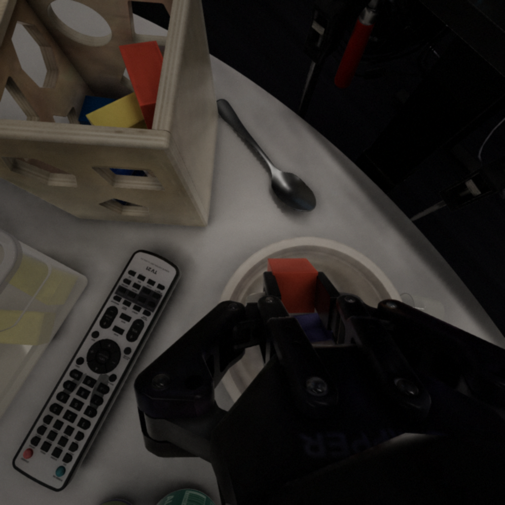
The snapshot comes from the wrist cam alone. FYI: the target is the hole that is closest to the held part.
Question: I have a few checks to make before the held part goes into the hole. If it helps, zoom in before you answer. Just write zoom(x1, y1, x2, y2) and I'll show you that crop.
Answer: zoom(240, 240, 400, 400)
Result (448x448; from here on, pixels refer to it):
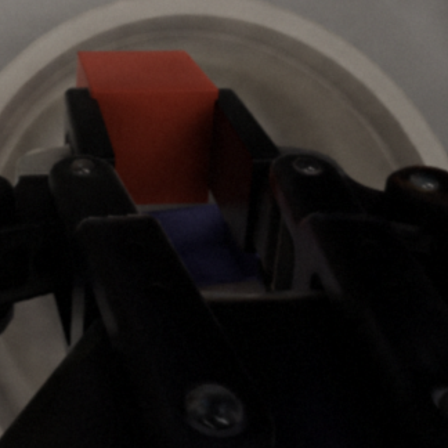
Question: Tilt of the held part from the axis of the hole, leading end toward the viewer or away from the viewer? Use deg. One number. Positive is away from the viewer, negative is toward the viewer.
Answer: -4
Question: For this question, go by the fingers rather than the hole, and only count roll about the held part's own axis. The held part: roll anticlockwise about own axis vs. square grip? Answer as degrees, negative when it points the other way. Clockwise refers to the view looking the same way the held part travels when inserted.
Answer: 1
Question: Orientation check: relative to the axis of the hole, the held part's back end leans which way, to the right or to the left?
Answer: Right
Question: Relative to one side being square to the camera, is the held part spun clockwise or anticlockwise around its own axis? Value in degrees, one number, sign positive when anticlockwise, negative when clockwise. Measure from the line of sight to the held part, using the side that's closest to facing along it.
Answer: 13
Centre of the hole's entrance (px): (189, 243)
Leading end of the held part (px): (136, 176)
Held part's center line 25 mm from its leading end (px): (141, 85)
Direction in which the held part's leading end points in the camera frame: [-0.01, 0.96, 0.27]
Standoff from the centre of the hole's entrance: 19.8 mm
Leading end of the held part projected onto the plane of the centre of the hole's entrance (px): (138, 241)
